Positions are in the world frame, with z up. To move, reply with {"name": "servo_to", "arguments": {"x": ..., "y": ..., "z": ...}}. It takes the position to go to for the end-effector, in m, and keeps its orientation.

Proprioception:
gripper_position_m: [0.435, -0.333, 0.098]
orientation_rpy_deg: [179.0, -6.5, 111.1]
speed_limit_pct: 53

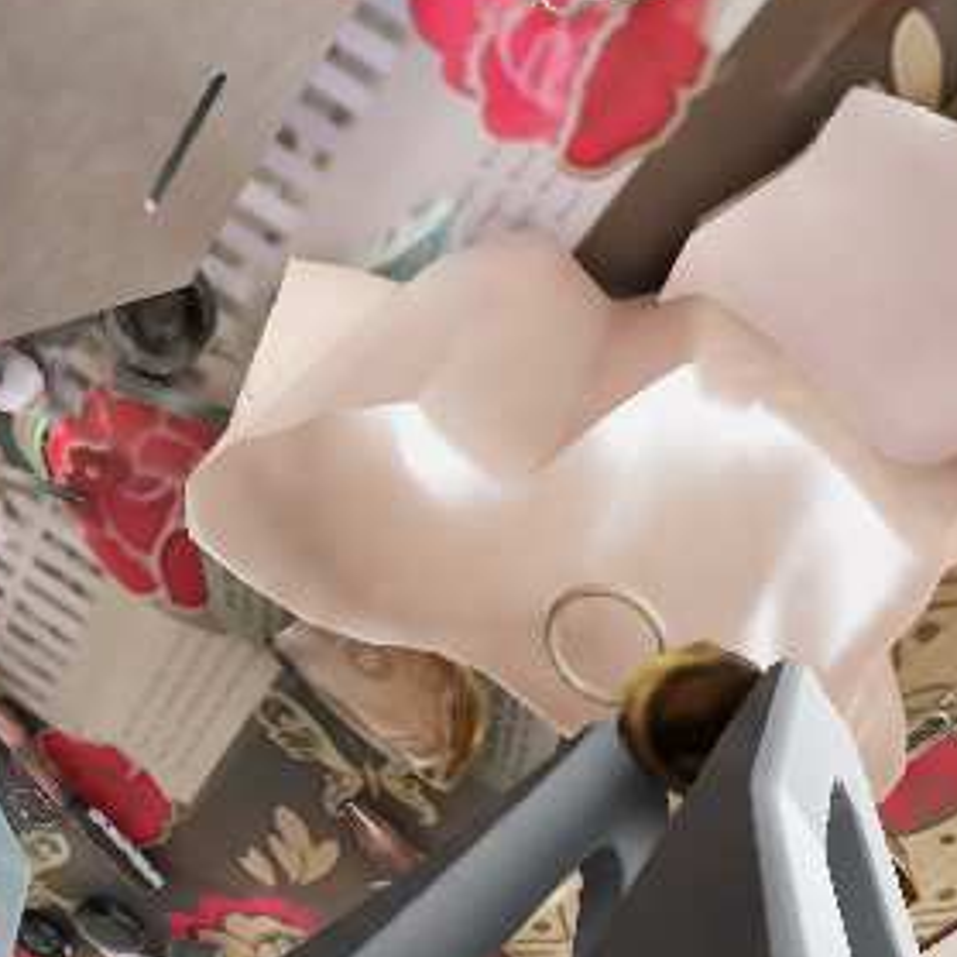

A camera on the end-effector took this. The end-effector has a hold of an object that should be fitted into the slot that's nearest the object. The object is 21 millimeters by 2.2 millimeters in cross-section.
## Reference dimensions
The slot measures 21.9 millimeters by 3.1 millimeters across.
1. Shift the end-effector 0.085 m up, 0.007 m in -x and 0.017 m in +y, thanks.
{"name": "servo_to", "arguments": {"x": 0.428, "y": -0.316, "z": 0.183}}
